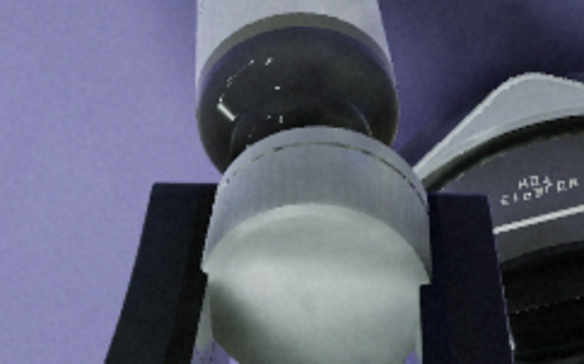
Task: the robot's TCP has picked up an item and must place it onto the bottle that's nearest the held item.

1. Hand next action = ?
Tilt the item's rear end 6.2° to the right and 9.9° away from the viewer, pivoting on its leading end. Shift the item 1.2 mm to the left and 4.3 mm away from the viewer. Then guide it straight on.

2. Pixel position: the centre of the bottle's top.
(304, 172)

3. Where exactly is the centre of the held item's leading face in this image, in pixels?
(320, 220)

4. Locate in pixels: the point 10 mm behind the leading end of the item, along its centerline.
(316, 280)

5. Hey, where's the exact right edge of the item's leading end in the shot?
(430, 214)

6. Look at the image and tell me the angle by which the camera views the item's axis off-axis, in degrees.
33.3

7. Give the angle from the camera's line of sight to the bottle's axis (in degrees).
40.2

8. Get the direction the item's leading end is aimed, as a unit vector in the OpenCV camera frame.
[0.08, -0.51, 0.86]

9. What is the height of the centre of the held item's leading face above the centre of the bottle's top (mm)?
12.7

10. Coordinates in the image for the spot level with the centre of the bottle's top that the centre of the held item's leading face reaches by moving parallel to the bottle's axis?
(311, 141)
